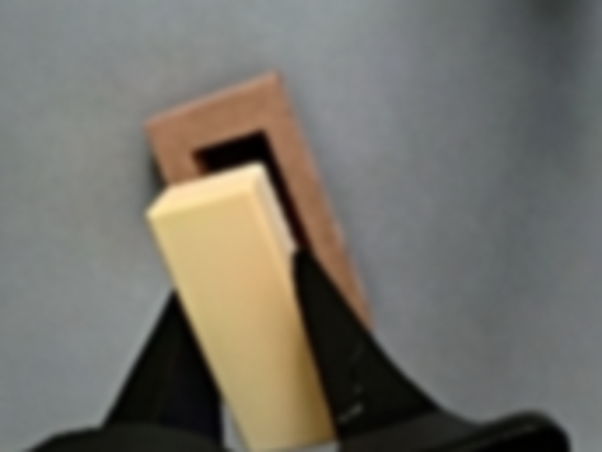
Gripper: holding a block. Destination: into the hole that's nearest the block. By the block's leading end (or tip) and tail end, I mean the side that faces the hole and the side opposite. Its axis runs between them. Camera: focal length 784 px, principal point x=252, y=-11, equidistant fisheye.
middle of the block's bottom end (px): x=262, y=294
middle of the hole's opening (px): x=262, y=226
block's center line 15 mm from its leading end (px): x=256, y=320
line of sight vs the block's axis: 22°
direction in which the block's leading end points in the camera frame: [0.10, 0.02, 0.99]
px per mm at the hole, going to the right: 3.1
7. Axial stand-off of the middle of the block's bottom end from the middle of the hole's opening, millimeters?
Hard to tell at this size: probably 71 to 98 mm. A closer look would help.
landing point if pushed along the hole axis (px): x=286, y=194
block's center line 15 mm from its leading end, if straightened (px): x=256, y=322
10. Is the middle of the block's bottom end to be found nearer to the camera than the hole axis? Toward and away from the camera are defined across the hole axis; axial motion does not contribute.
yes
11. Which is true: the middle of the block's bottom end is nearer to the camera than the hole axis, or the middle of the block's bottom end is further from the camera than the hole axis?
nearer
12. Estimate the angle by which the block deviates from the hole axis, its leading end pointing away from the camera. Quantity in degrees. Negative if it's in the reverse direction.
2
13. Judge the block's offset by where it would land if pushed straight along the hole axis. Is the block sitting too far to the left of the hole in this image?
No
